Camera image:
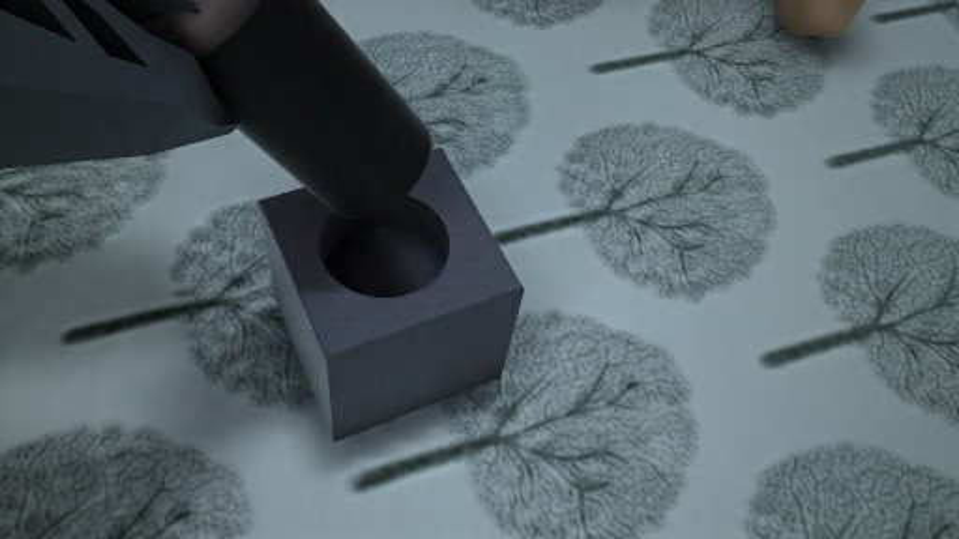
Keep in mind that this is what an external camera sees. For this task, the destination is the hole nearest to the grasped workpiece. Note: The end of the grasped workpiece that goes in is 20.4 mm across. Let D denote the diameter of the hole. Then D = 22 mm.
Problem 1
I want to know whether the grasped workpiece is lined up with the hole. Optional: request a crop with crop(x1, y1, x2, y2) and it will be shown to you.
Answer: crop(180, 0, 680, 500)
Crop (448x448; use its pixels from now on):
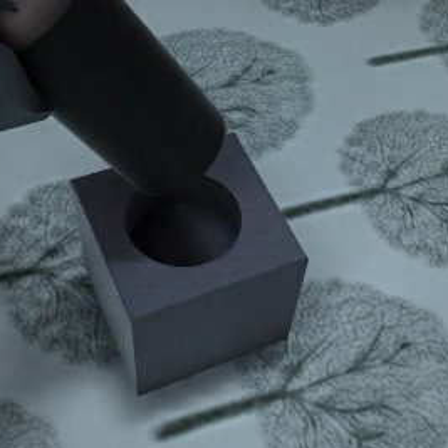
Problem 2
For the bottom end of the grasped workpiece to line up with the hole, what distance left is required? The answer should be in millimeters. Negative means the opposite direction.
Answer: -1.5
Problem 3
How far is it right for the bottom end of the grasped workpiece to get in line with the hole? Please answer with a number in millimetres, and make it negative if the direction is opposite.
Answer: 1.5
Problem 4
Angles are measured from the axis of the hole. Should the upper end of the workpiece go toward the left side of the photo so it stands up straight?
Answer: No
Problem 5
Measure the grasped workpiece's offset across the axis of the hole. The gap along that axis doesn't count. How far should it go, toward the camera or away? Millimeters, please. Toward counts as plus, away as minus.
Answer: +5.7 mm
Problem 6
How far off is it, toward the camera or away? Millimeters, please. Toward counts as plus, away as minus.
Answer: -5.7 mm
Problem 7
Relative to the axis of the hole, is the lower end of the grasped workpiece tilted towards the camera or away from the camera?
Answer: away
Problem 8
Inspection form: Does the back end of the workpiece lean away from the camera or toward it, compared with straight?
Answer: The back end leans 2° toward the camera.
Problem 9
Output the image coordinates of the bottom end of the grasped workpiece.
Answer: (176, 146)
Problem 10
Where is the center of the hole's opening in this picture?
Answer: (183, 217)
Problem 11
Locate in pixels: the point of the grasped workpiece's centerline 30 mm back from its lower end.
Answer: (64, 36)
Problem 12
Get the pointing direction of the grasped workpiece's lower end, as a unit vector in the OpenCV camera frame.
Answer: [0.46, 0.45, 0.76]
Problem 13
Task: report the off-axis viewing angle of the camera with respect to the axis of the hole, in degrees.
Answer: 36°
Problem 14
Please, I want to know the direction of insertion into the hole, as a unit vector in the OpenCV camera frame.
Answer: [-0.10, 0.56, 0.82]
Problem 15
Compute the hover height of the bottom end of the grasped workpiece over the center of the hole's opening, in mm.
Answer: 13.6 mm
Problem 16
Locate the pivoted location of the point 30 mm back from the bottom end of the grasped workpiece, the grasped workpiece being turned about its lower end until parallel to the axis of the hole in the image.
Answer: (176, 11)
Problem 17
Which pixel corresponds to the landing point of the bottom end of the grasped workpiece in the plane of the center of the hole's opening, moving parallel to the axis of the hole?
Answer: (175, 193)
